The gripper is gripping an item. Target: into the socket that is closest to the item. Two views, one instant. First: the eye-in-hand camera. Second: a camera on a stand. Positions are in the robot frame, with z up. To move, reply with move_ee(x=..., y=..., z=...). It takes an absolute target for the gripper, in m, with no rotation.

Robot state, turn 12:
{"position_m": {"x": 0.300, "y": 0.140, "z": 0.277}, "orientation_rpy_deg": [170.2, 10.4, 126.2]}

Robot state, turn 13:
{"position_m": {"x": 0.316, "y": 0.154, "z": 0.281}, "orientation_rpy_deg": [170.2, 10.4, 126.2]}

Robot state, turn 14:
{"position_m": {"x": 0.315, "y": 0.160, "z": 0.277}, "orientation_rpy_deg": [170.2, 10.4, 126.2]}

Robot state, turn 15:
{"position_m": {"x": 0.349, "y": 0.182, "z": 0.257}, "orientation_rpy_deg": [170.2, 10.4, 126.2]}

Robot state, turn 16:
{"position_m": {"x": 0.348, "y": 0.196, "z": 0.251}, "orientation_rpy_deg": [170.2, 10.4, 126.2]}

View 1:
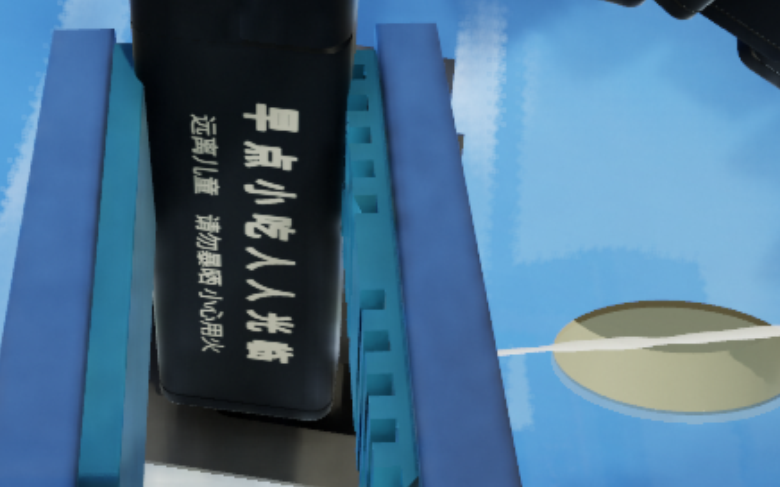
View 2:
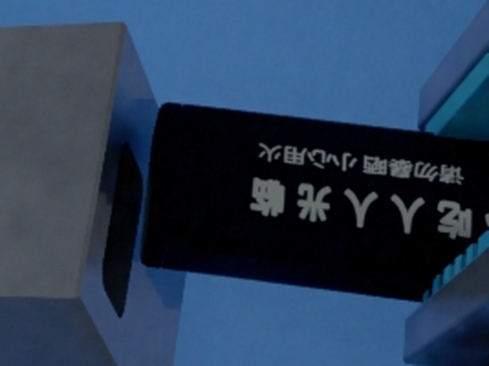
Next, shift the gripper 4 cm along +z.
move_ee(x=0.348, y=0.196, z=0.291)
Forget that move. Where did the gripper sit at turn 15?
{"x": 0.349, "y": 0.182, "z": 0.257}
